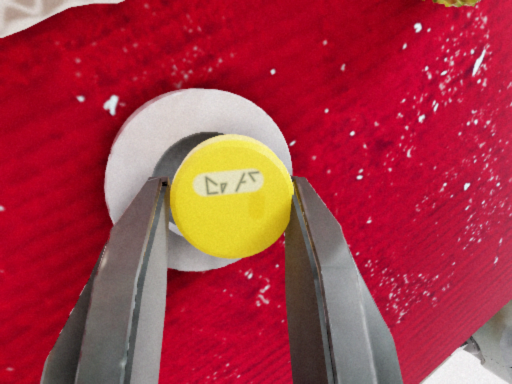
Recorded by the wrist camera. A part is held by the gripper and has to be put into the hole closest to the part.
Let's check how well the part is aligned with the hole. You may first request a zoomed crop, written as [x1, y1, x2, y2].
[110, 80, 340, 310]
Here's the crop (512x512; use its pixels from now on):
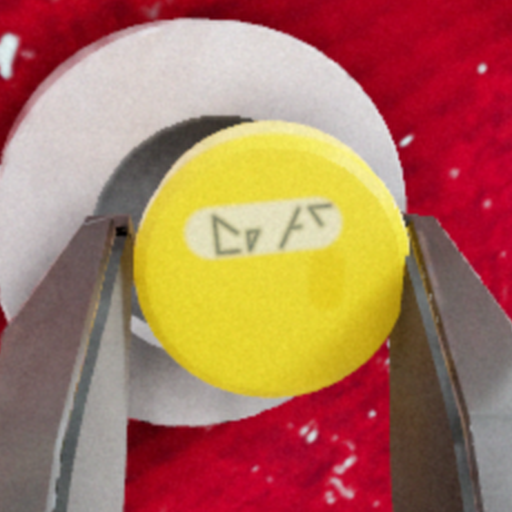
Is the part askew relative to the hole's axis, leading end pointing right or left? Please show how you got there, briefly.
Leading end at (272, 246)
10 mm back along its center line: (274, 269)
If it were straight, that would be at (299, 272)
The difference has a component of 23.5 px left
At about 8.52 px/mm, that's 23.5 / 8.52 = 2.8 mm
Its rear end leans asin(2.8 / 10) = 16° that way, so its leading end points right
Answer: Right
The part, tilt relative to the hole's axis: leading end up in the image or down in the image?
Down
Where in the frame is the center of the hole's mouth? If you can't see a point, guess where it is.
(221, 241)
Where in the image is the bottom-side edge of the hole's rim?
(226, 353)
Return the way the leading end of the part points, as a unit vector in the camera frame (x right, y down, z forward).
[-0.10, -0.26, 0.96]
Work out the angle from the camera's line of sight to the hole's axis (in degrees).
22°
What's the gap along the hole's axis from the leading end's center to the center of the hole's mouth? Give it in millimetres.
4.7 mm
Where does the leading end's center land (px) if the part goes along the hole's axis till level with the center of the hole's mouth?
(261, 236)
